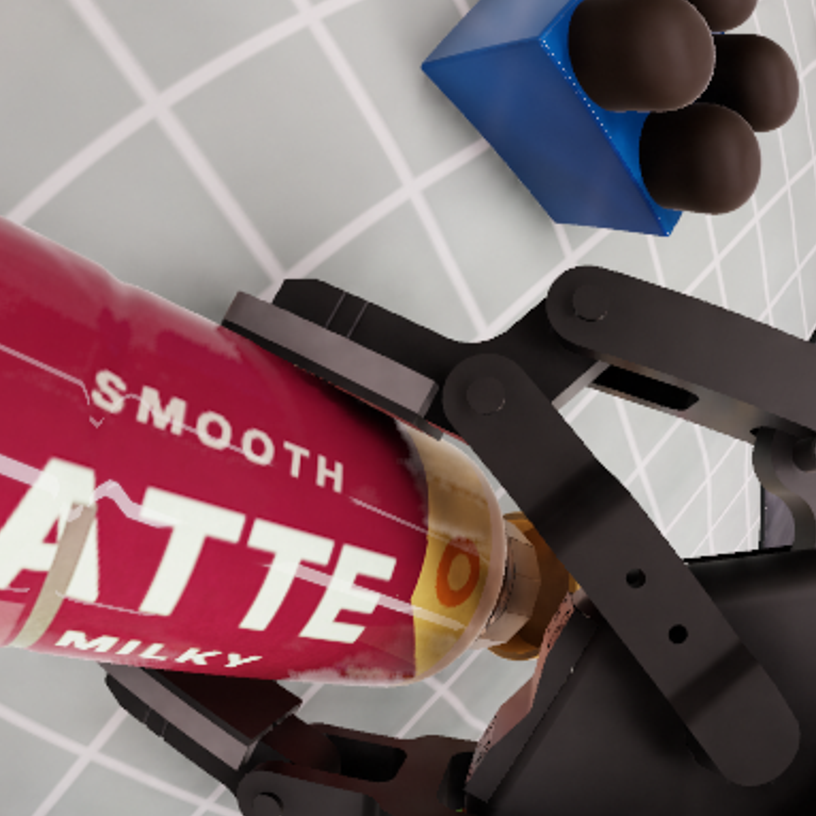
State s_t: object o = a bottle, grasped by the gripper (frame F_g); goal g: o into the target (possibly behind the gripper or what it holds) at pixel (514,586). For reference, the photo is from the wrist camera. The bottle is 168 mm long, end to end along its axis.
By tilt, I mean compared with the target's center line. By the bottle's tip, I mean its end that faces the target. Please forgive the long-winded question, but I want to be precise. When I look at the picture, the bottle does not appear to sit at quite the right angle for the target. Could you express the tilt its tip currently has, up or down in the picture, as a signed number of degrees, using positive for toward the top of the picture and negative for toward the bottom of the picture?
-8°
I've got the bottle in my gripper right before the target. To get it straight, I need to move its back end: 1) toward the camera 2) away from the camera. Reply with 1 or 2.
2
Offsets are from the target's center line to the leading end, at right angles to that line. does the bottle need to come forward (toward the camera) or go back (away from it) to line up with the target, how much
forward, 3 mm
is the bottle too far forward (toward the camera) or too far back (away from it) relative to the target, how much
too far back, 3 mm
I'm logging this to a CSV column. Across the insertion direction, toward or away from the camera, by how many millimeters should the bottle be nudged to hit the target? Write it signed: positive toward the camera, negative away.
3
